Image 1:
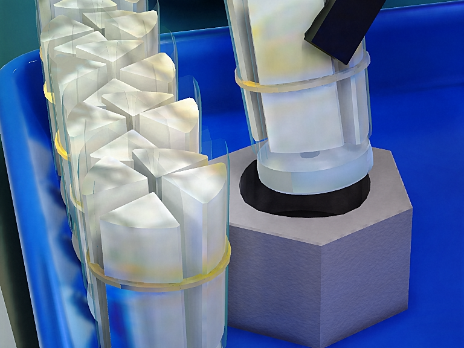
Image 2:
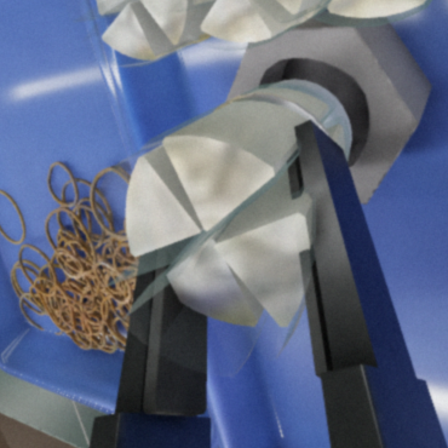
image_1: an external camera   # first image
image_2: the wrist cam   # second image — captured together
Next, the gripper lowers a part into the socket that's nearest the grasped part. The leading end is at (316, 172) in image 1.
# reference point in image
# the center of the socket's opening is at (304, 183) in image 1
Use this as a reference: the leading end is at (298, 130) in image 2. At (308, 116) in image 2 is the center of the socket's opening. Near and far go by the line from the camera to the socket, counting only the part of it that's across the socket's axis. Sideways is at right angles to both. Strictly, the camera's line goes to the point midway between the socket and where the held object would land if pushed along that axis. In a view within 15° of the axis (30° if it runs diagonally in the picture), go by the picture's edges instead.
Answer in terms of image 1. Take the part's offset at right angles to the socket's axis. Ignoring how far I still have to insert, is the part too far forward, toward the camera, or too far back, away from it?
It's too far forward.
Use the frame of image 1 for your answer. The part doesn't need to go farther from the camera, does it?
Yes, it does.
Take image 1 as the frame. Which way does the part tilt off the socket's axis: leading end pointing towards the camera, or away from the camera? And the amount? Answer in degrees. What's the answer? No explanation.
towards, 7°
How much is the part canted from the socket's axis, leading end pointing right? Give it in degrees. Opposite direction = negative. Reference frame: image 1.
+8
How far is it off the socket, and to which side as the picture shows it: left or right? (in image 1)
4 mm to the right
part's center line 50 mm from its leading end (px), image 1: (296, 21)
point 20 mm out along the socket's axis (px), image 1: (305, 128)
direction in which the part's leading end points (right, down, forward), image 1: [0.15, 0.91, 0.38]
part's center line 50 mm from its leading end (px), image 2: (244, 194)
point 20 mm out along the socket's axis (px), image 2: (285, 140)
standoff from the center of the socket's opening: 5 mm
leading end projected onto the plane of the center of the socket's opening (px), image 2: (304, 125)
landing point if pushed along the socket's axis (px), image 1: (316, 185)
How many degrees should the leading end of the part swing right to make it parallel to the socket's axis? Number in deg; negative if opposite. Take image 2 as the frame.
+1
